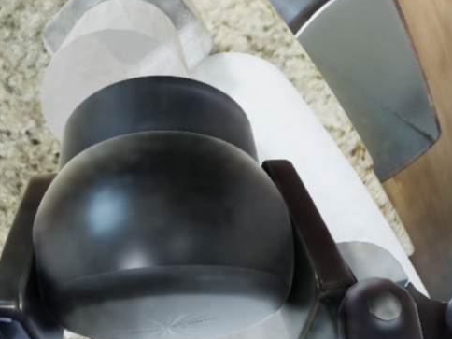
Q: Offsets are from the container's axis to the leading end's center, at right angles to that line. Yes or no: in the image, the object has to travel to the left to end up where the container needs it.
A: Yes
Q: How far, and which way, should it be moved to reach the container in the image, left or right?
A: 11.3 mm left
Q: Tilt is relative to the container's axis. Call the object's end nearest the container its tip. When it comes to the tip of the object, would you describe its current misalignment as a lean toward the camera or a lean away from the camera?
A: Toward
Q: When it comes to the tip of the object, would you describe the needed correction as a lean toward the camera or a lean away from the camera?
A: Away
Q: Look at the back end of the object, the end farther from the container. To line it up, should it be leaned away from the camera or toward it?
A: Toward it
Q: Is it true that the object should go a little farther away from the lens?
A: No
